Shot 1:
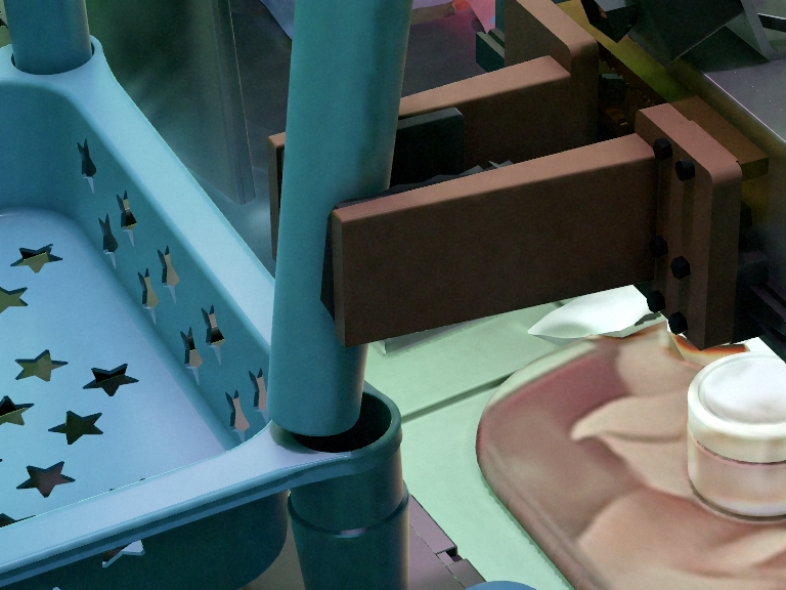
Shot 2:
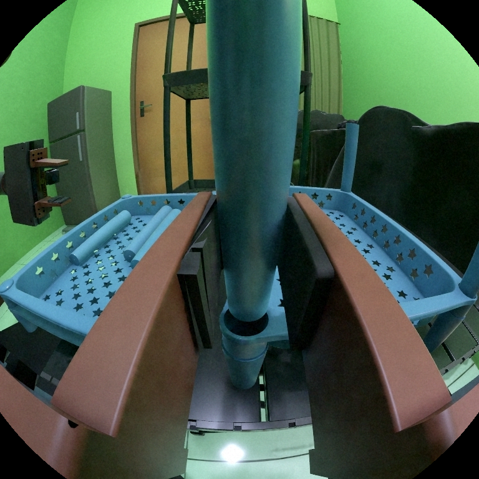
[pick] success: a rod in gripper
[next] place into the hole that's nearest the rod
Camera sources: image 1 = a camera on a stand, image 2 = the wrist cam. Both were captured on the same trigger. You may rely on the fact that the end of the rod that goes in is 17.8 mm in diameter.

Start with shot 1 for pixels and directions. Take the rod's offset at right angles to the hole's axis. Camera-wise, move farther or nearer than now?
Farther
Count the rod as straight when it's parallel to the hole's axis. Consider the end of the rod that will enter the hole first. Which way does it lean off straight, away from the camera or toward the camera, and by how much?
Toward the camera, 4°
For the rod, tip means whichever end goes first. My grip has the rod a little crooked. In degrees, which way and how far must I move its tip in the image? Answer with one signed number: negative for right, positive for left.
-10°
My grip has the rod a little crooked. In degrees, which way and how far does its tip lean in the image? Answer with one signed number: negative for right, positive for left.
10°
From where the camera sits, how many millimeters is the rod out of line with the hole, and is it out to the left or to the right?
5 mm, to the left
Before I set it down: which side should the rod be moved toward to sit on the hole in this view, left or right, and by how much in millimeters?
Right, 5 millimeters
